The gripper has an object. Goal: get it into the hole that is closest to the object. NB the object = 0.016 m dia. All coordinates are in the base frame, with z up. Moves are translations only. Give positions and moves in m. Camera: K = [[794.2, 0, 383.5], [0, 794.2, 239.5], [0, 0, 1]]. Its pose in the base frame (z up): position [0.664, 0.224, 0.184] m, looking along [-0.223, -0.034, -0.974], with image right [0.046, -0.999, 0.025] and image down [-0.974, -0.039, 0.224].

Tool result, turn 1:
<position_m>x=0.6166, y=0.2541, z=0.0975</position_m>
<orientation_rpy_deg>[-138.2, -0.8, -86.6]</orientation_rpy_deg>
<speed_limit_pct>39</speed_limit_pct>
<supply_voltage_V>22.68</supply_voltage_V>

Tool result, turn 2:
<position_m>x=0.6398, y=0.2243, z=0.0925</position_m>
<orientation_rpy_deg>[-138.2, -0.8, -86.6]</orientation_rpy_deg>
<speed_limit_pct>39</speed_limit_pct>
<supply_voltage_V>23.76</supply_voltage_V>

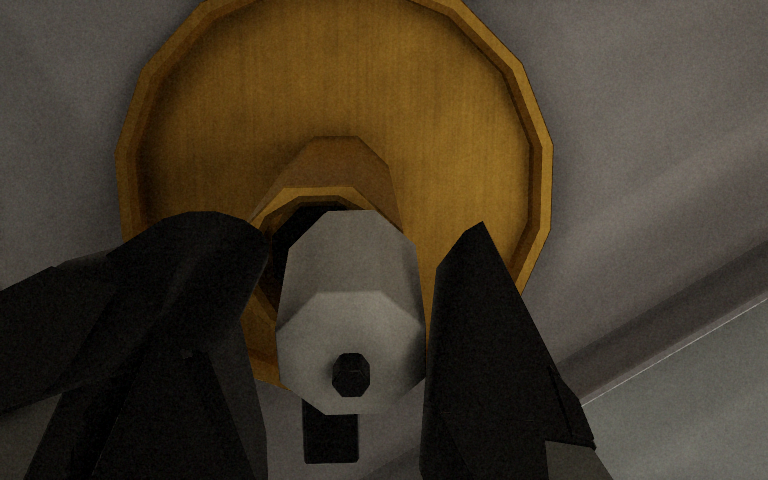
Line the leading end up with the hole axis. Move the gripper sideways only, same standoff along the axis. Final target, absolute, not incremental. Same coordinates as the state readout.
x=0.6370, y=0.2288, z=0.0925
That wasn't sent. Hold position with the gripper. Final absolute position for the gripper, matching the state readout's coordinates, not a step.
x=0.6398, y=0.2243, z=0.0925
